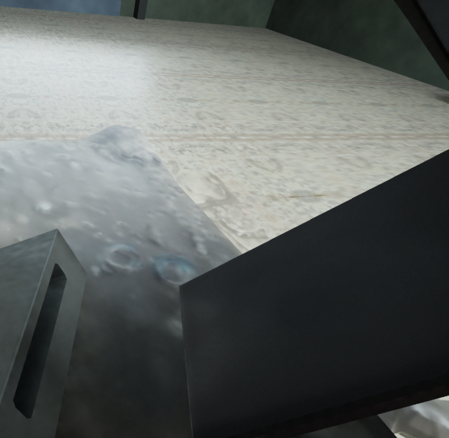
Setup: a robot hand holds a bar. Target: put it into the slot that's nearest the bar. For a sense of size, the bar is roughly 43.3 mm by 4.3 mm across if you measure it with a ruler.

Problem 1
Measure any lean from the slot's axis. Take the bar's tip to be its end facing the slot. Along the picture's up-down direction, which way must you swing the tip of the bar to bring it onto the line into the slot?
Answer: Upward

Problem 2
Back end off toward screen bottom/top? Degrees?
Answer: Toward screen top, 10.3°

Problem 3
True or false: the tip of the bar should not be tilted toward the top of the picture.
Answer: False

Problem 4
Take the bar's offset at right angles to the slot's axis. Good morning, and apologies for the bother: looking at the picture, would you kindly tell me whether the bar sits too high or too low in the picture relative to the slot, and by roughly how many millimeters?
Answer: Too low, by 13.9 mm

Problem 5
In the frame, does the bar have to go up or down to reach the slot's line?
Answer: It has to go up in the frame.

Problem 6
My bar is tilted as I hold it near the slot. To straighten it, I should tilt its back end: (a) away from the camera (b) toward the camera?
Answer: a

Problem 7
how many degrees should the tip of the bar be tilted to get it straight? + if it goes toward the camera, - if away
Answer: +11.7°

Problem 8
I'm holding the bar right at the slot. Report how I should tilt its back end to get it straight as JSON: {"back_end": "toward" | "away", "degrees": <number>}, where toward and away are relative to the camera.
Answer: {"back_end": "away", "degrees": 11.7}
